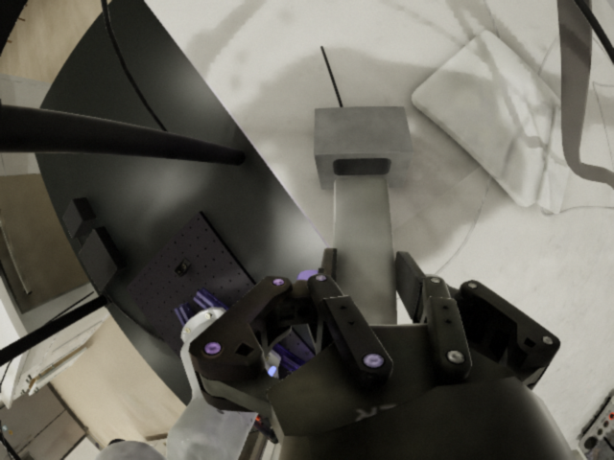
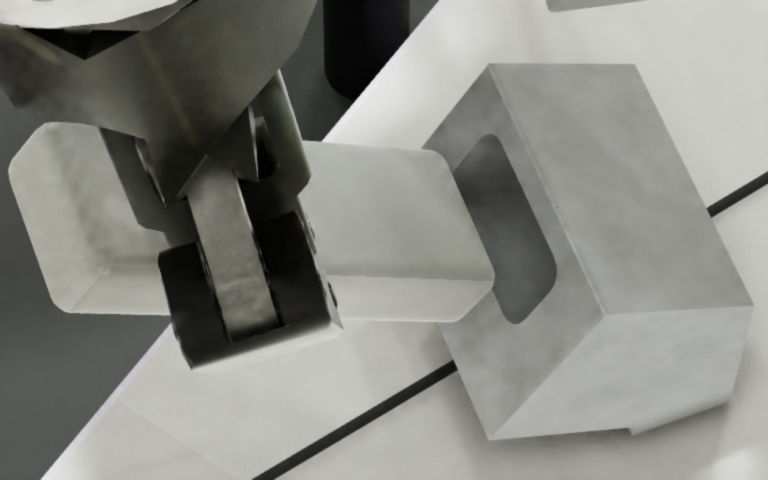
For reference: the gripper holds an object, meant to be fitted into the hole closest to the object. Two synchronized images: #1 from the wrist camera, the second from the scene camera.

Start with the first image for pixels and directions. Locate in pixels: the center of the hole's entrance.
(361, 167)
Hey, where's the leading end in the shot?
(360, 182)
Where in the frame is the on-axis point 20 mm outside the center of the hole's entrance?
(363, 190)
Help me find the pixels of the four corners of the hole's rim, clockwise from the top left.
(332, 159), (392, 158), (388, 174), (334, 175)
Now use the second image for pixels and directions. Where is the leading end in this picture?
(453, 236)
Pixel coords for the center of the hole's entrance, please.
(502, 228)
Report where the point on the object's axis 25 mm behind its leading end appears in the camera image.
(372, 232)
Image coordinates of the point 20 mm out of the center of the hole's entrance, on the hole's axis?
(434, 231)
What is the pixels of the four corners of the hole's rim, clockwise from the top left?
(492, 123), (563, 277), (512, 333), (444, 182)
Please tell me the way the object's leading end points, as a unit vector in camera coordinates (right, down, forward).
[0.76, 0.04, 0.65]
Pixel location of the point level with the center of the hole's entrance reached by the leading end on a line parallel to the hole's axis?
(489, 235)
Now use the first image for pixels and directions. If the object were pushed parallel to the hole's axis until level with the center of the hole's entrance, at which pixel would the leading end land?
(359, 170)
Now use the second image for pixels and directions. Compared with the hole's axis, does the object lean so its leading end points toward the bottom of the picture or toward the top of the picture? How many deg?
4 degrees down
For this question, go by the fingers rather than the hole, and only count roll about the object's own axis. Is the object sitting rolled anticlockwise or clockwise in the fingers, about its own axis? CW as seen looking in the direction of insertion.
anticlockwise
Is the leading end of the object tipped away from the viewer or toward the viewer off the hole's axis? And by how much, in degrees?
5 degrees away
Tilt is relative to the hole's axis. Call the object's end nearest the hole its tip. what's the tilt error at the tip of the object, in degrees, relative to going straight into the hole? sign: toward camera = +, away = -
-5°
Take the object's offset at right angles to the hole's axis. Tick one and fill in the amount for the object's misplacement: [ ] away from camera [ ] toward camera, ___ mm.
Away from camera, 4.9 mm
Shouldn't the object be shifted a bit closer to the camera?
Yes
